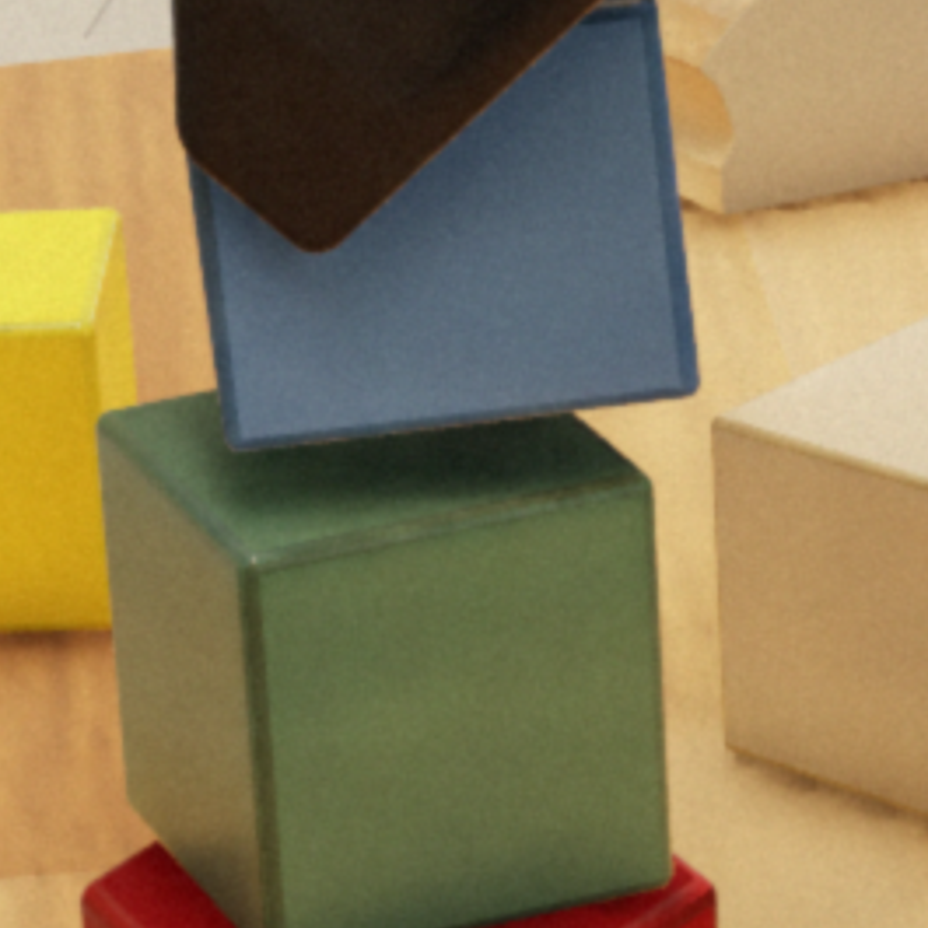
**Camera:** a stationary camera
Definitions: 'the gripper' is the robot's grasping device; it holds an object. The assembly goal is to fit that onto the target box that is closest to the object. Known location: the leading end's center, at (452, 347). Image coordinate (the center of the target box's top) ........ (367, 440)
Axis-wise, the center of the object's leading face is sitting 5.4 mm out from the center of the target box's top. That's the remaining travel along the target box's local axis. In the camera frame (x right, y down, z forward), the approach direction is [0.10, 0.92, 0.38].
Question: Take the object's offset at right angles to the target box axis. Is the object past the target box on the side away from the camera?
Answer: Yes

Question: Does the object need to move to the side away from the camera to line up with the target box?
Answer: No

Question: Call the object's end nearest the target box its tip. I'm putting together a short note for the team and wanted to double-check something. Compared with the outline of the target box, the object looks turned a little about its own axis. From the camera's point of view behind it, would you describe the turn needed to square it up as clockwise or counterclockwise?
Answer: Counterclockwise

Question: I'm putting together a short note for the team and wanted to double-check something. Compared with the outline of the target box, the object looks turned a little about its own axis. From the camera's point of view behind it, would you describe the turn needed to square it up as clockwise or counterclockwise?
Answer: Counterclockwise

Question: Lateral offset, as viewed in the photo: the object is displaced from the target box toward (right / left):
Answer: Right

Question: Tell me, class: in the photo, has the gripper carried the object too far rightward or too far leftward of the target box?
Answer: It has carried it too far rightward.

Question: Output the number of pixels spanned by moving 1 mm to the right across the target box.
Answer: 15.3

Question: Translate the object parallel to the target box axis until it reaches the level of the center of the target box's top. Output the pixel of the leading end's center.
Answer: (457, 422)

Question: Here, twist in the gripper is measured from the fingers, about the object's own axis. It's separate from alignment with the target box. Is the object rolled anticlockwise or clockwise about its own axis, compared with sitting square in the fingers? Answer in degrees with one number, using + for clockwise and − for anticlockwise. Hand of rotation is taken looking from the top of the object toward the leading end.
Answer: -1
